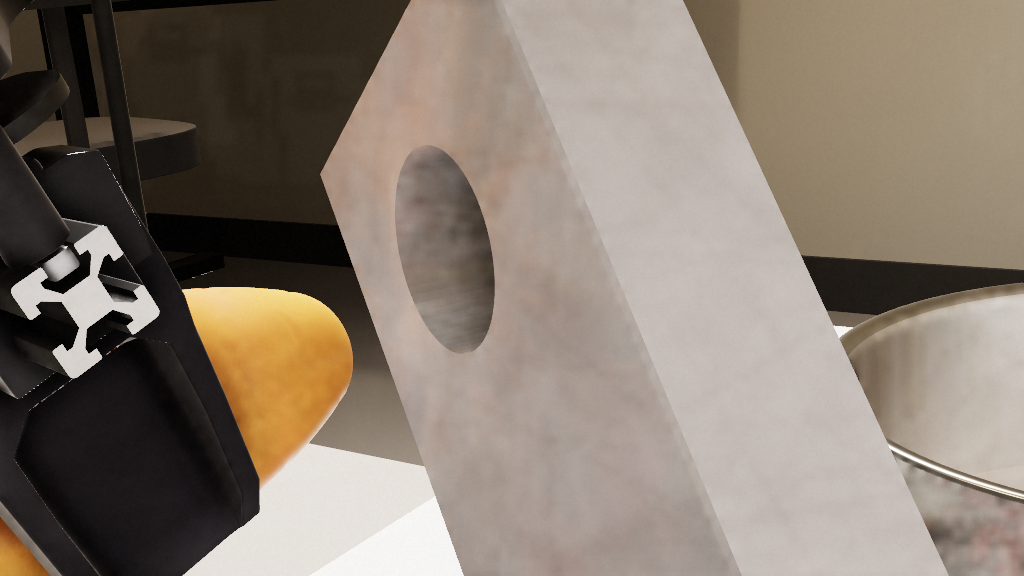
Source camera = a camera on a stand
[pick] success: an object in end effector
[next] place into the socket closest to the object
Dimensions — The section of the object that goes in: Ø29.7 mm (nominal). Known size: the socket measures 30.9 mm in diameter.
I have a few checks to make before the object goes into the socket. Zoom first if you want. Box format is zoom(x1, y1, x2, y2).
zoom(20, 0, 580, 560)
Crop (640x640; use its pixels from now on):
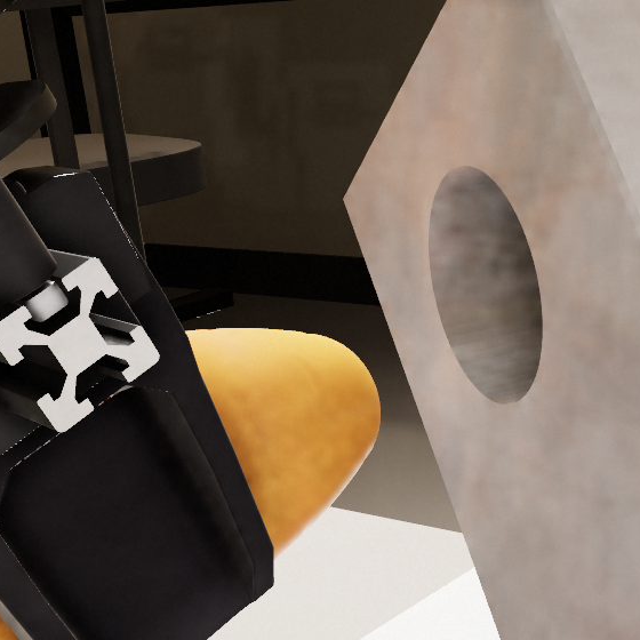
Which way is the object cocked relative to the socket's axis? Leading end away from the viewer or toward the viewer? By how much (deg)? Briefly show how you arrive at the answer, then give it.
Leading end at [363, 384]
10 mm back along its center line: [297, 413]
If it were straight, that would be at [290, 402]
The difference has a component of 3.2 px toward the viewer
At about 2.41 px/mm, that's 3.2 / 2.41 = 1.3 mm
Its tail end leans asin(1.3 / 10) = 7° that way, so its leading end points away from the viewer
Final answer: 7 deg away
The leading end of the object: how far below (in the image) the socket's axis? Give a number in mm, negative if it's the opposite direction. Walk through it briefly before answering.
Leading end at [363, 384], socket at [481, 286]
Gap along the axis ≈ 14.9 mm
Pushed straight in, it lands at [467, 360]
Its miss has a component of 68.9 px toward the bottom of the picture
Scale that way ≈ 7.67 px/mm
Offset = 68.9 / 7.67 = 9.0 mm
Final answer: 9.0
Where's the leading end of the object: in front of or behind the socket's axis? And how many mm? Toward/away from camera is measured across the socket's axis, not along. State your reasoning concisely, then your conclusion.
Leading end at [363, 384], socket at [481, 286]
Gap along the axis ≈ 14.9 mm
Pushed straight in, it lands at [467, 360]
Its miss has a component of 30.7 px away from the viewer
Scale that way ≈ 3.21 px/mm
Offset = 30.7 / 3.21 = 9.6 mm
Final answer: 9.6 mm behind
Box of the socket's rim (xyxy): [428, 165, 542, 403]
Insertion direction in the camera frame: [0.86, -0.20, 0.47]
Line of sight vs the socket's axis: 65 deg
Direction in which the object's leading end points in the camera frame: [0.74, -0.34, 0.58]
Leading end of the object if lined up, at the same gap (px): [374, 308]
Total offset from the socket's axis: 13.1 mm
